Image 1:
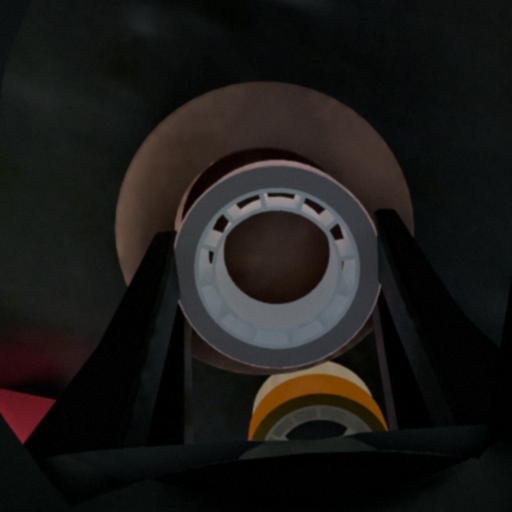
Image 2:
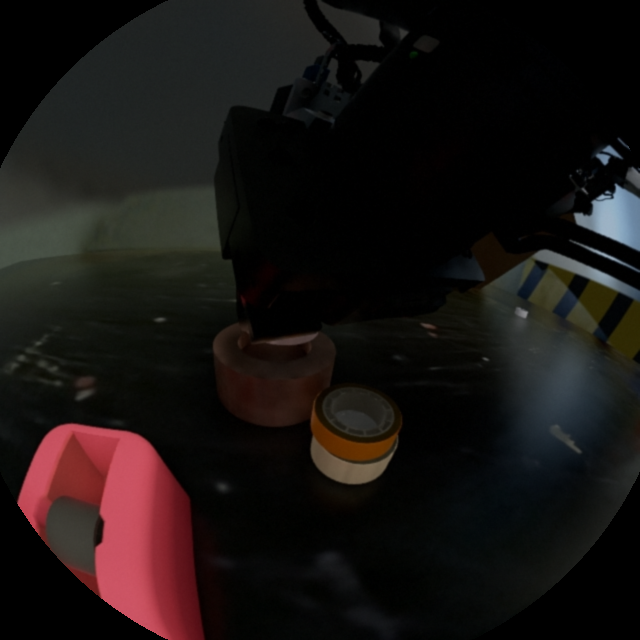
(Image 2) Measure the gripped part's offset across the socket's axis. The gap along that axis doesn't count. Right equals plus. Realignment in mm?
-3.8 mm
